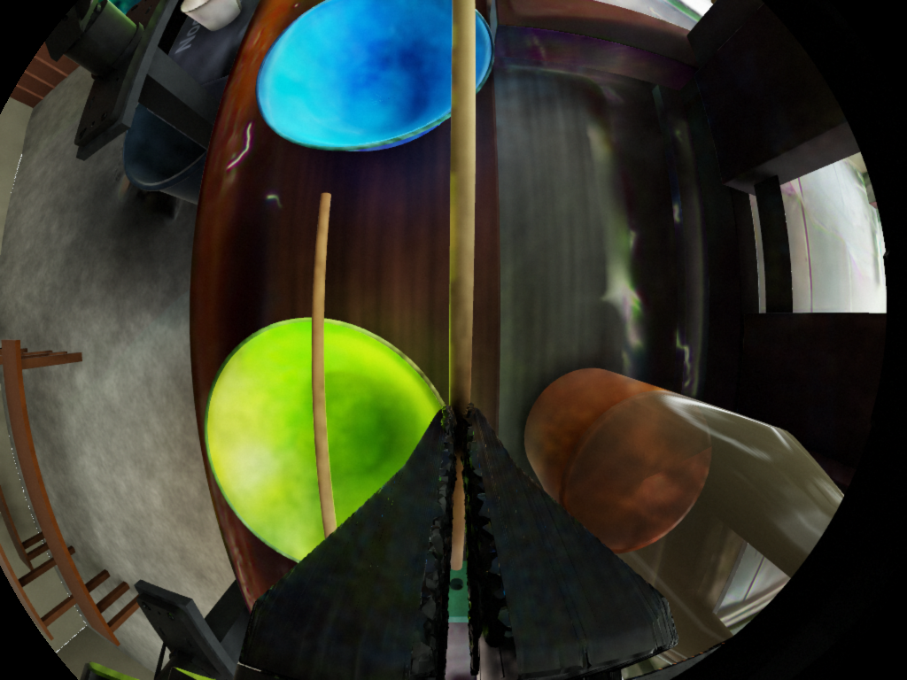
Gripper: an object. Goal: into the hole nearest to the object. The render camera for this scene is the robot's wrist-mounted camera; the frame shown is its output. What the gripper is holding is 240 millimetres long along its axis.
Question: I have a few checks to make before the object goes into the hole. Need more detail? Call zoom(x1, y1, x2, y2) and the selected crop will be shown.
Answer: zoom(390, 510, 490, 610)
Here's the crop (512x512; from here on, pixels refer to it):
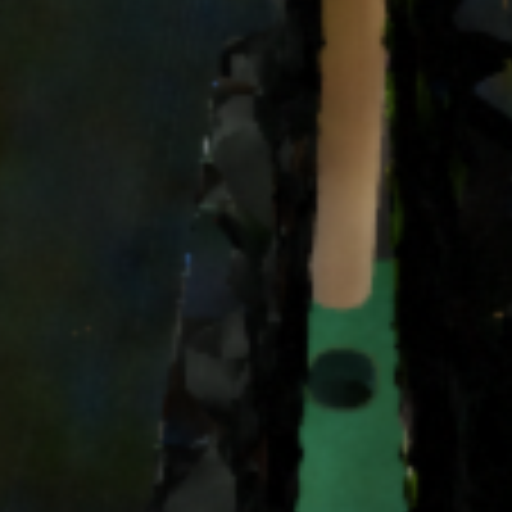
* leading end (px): [339, 281]
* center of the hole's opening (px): [342, 379]
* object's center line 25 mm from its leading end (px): [342, 183]
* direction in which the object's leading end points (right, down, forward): [0.00, 0.86, 0.52]
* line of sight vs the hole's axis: 19 deg
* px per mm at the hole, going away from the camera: 8.0
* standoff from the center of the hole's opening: 21.1 mm
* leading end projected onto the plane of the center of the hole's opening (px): [338, 348]
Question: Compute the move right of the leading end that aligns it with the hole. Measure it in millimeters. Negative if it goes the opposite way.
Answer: 0.4
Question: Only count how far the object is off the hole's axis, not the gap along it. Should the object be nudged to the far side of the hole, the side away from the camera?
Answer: No
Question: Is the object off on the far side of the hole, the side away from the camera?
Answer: Yes
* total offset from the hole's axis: 3.9 mm
